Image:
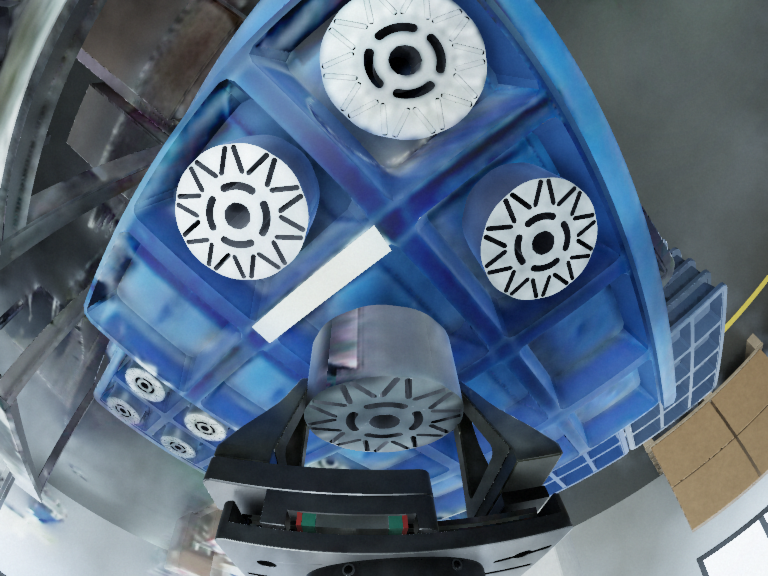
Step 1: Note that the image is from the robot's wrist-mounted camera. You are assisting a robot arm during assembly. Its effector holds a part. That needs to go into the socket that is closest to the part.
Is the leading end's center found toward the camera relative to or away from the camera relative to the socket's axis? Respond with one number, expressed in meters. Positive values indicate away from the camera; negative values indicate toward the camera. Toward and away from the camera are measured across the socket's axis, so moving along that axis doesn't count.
-0.0197
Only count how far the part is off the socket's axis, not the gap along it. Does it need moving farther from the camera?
Yes.
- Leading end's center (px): (381, 355)
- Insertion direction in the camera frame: [-0.04, -0.51, 0.86]
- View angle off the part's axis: 51°
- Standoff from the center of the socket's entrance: 0.0295 m
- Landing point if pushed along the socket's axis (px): (380, 323)
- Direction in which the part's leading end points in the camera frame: [-0.04, -0.63, 0.77]
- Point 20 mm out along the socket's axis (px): (388, 368)
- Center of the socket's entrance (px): (387, 347)
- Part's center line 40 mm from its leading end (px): (384, 420)
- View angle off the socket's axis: 41°
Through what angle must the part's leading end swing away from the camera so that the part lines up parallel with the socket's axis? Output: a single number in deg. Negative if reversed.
8
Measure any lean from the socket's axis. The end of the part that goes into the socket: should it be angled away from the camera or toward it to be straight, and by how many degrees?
Away from the camera, 8°
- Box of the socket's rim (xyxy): [274, 241, 493, 416]
